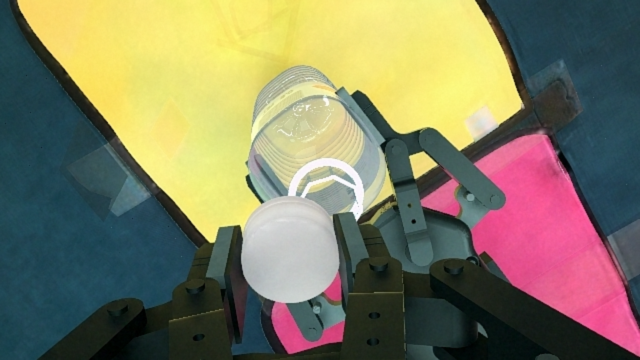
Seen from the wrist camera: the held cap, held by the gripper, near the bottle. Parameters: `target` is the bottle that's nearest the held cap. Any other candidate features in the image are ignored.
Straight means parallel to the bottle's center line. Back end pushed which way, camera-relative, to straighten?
Toward the camera.
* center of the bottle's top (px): (330, 207)
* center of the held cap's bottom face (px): (289, 237)
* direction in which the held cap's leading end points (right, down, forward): [-0.07, -0.39, 0.92]
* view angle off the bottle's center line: 21°
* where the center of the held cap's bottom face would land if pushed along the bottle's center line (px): (286, 210)
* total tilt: 5°
